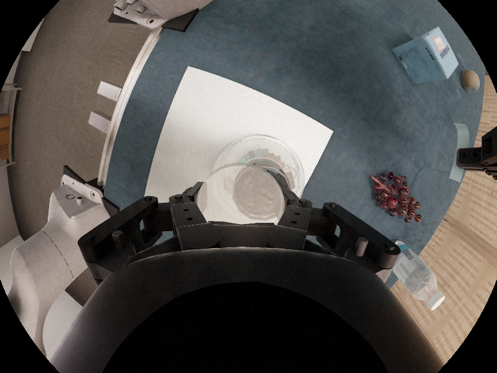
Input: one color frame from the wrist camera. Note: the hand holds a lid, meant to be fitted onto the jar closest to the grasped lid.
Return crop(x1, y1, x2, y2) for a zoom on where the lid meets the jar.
crop(170, 100, 320, 250)
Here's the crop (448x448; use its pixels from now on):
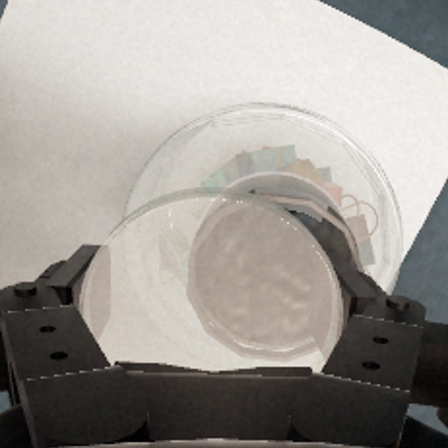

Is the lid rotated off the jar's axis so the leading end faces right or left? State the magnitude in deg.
5 degrees left

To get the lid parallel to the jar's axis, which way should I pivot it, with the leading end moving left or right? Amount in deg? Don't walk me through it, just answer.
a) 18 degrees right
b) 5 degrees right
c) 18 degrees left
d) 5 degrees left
b

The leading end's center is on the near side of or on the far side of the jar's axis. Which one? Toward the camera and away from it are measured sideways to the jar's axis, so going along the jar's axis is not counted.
Near side

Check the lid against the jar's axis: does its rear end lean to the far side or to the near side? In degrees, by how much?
1 degree to the near side

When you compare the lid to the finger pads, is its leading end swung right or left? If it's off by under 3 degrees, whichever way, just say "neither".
neither
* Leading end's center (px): (210, 312)
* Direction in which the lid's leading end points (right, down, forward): [-0.04, -0.29, 0.96]
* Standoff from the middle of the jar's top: 33.6 mm
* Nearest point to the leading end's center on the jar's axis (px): (277, 332)
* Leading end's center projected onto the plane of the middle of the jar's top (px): (221, 267)
